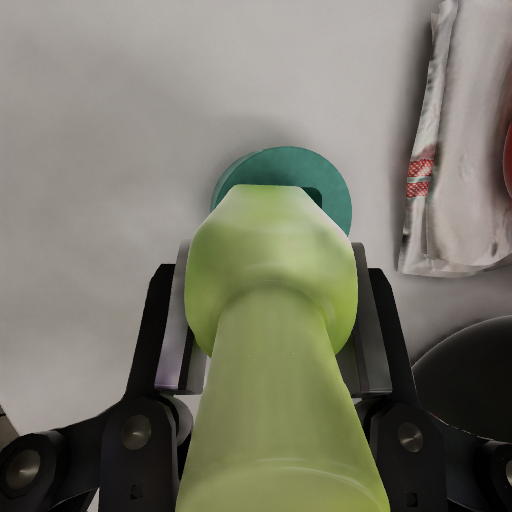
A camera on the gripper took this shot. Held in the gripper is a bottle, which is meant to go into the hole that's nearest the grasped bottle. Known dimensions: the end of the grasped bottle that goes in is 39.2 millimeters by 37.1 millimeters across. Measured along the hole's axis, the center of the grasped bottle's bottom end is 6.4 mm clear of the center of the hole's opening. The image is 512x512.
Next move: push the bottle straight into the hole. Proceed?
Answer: Not yet. Tilt the bottle's back end 12 degrees right and 3 degrees toward the top of the picture, pivoting on its leading end. Shift the bottle 12.1 mm right and 2.5 mm toward the bottom of the picture. Then slide it straight in.
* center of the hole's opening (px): [285, 223]
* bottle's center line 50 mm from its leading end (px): [269, 261]
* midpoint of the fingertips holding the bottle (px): [269, 249]
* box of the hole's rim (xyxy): [248, 186, 323, 259]
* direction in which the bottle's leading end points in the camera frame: [0.02, -0.37, 0.93]
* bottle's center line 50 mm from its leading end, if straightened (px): [300, 253]
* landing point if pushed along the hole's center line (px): [263, 219]
